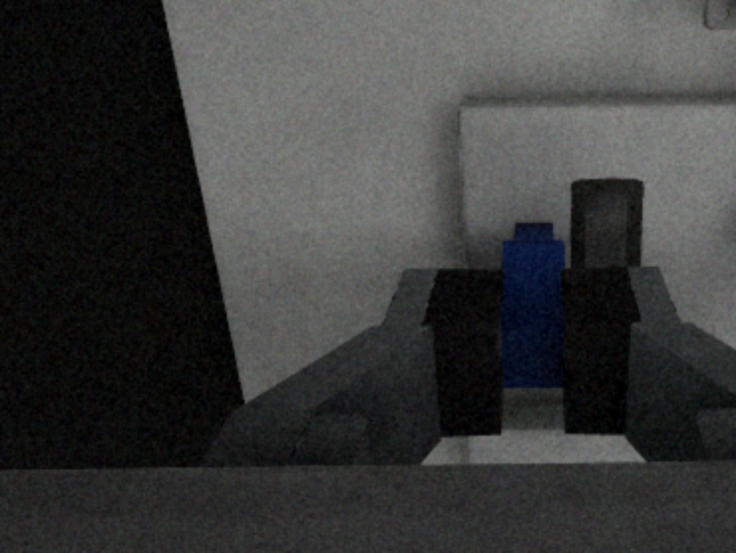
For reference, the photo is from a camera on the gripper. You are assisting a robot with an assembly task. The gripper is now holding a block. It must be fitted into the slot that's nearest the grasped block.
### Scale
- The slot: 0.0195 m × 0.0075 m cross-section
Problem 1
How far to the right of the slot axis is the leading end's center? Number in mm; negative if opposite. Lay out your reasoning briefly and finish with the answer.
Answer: Leading end at (533, 269), slot at (606, 244)
Gap along the axis ≈ 0.5 mm
Pushed straight in, it lands at (533, 267)
Its miss has a component of 73.4 px left
Scale that way ≈ 5.61 px/mm
Offset = 73.4 / 5.61 = 13.1 mm
Final answer: -13.1
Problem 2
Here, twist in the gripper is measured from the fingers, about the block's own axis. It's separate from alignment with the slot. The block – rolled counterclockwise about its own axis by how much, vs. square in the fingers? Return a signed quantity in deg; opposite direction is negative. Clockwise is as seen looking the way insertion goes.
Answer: -1
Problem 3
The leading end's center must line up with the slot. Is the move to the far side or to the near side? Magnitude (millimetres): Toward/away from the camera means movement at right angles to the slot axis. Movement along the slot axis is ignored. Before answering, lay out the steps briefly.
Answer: Leading end at (533, 269), slot at (606, 244)
Gap along the axis ≈ 0.5 mm
Pushed straight in, it lands at (533, 267)
Its miss has a component of 20.1 px to the far side
Scale that way ≈ 5.06 px/mm
Offset = 20.1 / 5.06 = 4.0 mm
Final answer: near side, 4.0 mm
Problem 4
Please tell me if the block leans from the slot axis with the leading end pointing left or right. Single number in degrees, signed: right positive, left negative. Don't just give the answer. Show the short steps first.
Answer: Leading end at (533, 269)
20 mm back along its center line: (532, 334)
If it were straight, that would be at (530, 332)
The difference has a component of 2.6 px right
At about 6.67 px/mm, that's 2.6 / 6.67 = 0.4 mm
Its rear end leans asin(0.4 / 20) = 1° that way, so its leading end points left
Final answer: -1
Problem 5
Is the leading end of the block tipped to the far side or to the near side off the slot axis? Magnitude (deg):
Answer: near side, 1 degree
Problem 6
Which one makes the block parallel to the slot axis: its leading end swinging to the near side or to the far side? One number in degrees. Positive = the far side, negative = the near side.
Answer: 1
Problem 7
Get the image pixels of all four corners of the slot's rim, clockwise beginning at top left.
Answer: (585, 192), (629, 192), (625, 292), (584, 292)
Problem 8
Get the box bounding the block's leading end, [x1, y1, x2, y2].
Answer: [514, 222, 553, 313]
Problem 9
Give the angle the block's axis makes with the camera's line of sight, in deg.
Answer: 29 degrees
